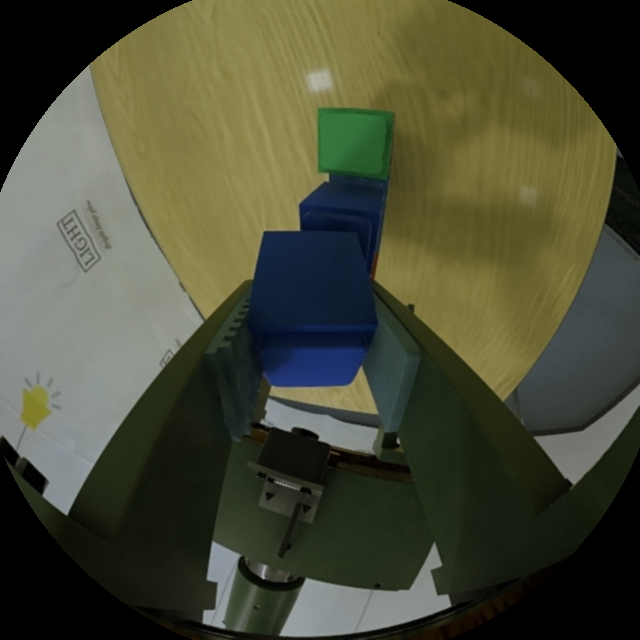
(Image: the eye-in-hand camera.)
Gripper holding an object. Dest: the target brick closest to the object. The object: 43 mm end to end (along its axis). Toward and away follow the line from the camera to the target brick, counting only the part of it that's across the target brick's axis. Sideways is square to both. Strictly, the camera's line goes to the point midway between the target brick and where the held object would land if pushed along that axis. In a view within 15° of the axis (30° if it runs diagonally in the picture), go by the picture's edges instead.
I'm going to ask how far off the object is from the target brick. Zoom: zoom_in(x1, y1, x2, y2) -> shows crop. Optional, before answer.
zoom_in(210, 160, 460, 410)
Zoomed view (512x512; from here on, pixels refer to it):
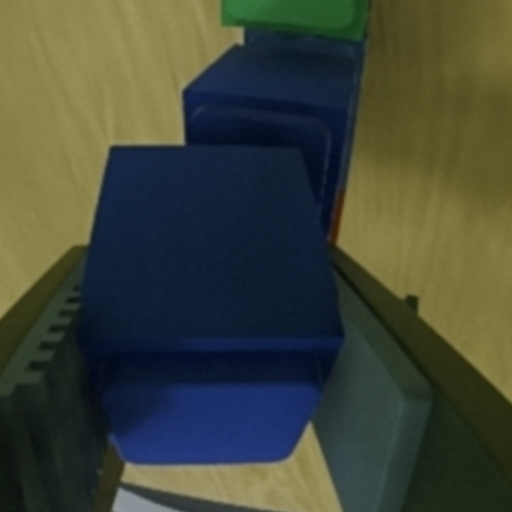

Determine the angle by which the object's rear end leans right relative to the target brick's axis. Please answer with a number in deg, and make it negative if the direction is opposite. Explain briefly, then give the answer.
Leading end at [202, 215]
30 mm back along its center line: [206, 350]
If it were straight, that would be at [138, 329]
The difference has a component of 70.1 px right
At about 6.79 px/mm, that's 70.1 / 6.79 = 10.3 mm
Its rear end leans asin(10.3 / 30) = 20° that way, so its leading end points left
Answer: 20

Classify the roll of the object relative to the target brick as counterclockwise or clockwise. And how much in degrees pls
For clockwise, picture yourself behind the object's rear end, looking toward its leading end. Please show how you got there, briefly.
Across its leading end, its midline runs from [117, 215] to [286, 217]
Matched to the target brick, that would run from [118, 220] to [287, 212]
So it's rolled about 4° clockwise
Answer: Clockwise, 4 degrees

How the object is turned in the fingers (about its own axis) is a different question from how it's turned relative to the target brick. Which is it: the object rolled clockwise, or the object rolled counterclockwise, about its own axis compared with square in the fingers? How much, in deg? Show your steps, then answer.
Across its leading end, its midline runs from [117, 215] to [286, 217]
Square in the fingers, that would run from [118, 217] to [287, 215]
So it's rolled about 1° clockwise
Answer: Clockwise, 1 degree

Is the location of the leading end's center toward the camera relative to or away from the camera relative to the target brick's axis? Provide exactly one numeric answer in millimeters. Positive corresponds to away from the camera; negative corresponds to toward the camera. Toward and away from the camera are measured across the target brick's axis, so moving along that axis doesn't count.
5.9

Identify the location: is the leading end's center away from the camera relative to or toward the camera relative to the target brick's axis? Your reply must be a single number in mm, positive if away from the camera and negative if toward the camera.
5.9

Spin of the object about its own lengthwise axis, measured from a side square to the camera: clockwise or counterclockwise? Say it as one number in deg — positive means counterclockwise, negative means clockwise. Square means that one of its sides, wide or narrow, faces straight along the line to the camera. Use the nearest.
-3
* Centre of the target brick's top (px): [253, 181]
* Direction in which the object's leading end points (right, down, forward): [-0.05, -0.82, 0.58]
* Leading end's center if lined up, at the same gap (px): [241, 207]
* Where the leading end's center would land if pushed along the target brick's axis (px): [217, 189]
